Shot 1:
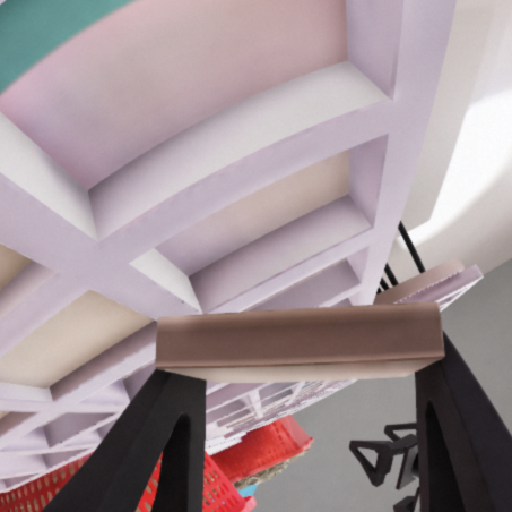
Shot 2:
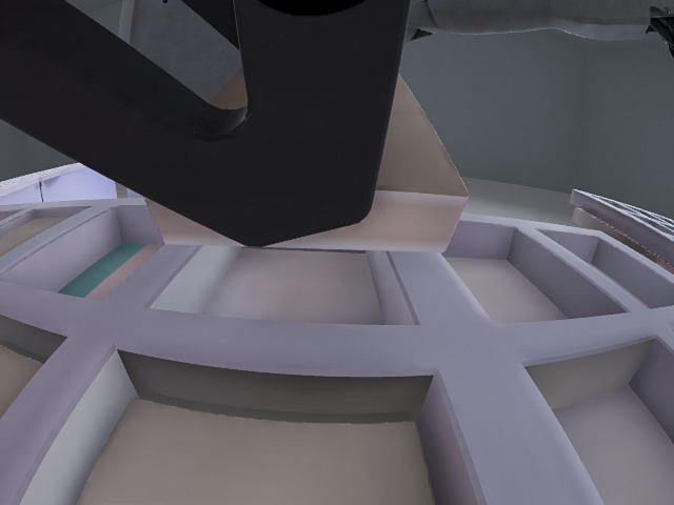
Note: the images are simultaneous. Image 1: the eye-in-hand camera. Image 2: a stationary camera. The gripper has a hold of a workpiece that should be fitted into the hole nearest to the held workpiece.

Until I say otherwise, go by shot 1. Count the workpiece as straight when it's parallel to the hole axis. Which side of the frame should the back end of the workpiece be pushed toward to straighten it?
Right
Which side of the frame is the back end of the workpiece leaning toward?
Left
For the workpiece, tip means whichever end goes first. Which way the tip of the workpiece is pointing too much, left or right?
It points too much to the right.
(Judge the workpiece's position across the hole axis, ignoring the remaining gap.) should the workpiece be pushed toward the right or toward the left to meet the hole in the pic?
toward the right
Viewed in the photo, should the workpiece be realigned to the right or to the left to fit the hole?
Right
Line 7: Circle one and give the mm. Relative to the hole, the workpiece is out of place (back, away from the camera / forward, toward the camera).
Back, away from the camera, 3.4 mm
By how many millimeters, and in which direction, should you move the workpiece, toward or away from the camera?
3.4 mm toward the camera
